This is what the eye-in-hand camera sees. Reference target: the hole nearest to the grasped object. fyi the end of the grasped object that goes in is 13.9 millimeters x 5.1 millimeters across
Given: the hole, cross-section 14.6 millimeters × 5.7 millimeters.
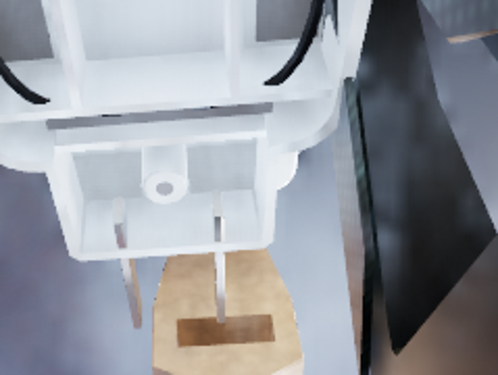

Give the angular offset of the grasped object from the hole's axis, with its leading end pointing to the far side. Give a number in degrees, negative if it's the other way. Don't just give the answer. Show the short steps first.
If it were straight, the grasped object would be seen about 44° from end-on
It's seen about 38° from end-on
Its rear end leans 44 - 38 = 6° to the near side, so its leading end points to the far side
Final answer: 6
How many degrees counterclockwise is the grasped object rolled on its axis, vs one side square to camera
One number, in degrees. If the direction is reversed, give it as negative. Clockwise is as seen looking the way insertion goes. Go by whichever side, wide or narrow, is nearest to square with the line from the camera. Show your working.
Across its leading end, its midline runs from (133, 316) to (224, 310)
Square to the camera, that would run from (133, 318) to (224, 308)
So it's rolled about 3° clockwise
Final answer: -3
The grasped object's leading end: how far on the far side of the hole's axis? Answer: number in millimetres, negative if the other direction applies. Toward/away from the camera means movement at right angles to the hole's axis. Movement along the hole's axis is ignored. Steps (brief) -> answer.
Leading end at (179, 313), hole at (224, 330)
Gap along the axis ≈ 1.0 mm
Pushed straight in, it lands at (179, 318)
Its miss has a component of 14.6 px to the far side
Scale that way ≈ 4.8 px/mm
Offset = 14.6 / 4.8 = 3.0 mm
Final answer: 3.0
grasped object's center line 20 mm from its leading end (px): (169, 219)
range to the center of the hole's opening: 10.3 cm
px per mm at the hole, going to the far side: 4.9
